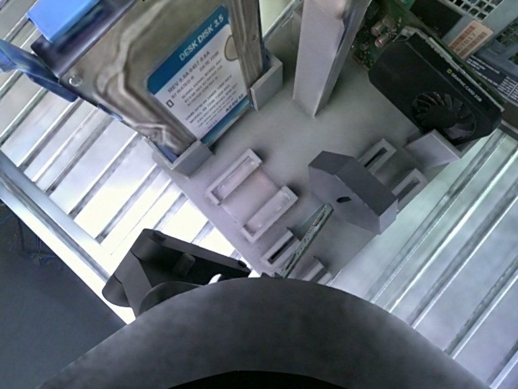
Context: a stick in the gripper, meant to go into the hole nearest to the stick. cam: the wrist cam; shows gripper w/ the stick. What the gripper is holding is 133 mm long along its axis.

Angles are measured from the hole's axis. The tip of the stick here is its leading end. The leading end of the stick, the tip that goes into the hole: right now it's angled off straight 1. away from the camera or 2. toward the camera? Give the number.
2
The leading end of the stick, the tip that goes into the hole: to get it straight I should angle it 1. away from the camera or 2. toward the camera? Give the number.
1
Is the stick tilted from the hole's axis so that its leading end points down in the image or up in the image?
up
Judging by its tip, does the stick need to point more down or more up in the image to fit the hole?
down
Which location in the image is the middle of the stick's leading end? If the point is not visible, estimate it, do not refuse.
(331, 205)
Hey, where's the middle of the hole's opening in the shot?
(342, 199)
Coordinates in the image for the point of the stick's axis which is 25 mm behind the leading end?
(309, 236)
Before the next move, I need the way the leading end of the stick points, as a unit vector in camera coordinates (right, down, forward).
[0.52, -0.84, -0.19]
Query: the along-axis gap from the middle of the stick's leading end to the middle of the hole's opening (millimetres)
8.0
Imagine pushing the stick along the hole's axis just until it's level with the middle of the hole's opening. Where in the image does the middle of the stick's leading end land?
(339, 197)
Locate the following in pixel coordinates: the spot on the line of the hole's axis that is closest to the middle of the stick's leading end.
(333, 208)
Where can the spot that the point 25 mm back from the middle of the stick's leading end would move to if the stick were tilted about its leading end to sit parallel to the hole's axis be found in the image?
(303, 232)
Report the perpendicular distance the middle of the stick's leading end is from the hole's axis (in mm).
2.6
